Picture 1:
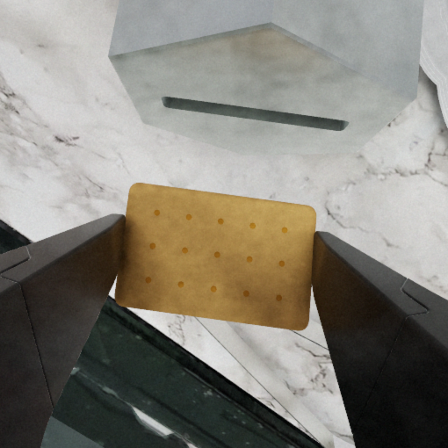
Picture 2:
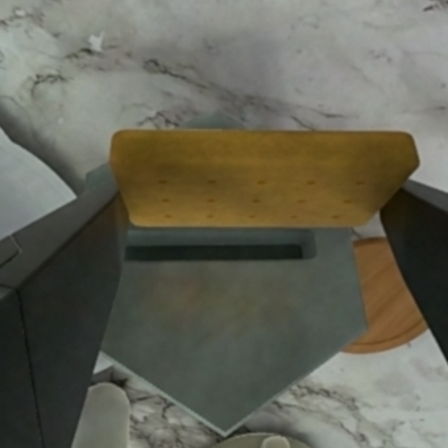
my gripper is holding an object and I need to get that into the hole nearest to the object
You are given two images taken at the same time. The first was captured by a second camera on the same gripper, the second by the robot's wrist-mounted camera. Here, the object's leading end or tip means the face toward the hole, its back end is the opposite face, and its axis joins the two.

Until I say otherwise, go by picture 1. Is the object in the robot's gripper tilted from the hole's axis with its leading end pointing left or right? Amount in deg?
Left, 1°
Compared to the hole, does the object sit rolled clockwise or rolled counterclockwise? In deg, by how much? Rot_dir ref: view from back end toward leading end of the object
Clockwise, 1°
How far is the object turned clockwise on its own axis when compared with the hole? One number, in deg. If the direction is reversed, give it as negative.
1
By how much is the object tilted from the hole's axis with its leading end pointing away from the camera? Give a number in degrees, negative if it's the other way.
-1
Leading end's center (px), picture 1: [223, 194]
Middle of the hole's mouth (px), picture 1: [253, 114]
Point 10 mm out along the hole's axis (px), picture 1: [249, 143]
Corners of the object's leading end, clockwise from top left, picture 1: [130, 180], [317, 205], [311, 208], [135, 185]
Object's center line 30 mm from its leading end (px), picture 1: [210, 292]
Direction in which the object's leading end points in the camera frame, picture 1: [0.13, -0.98, 0.13]
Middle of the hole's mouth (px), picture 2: [216, 245]
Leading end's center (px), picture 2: [247, 213]
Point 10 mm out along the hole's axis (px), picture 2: [219, 235]
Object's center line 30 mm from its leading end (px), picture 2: [265, 160]
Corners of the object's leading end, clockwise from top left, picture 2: [134, 199], [358, 200], [363, 228], [132, 227]
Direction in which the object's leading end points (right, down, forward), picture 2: [-0.01, 0.53, 0.85]
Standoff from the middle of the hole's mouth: 27 mm
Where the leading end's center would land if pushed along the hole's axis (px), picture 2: [236, 243]
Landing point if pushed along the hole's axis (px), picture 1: [235, 112]
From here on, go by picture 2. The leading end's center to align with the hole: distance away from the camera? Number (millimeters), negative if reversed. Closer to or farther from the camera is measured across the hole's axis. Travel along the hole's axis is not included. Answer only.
-2
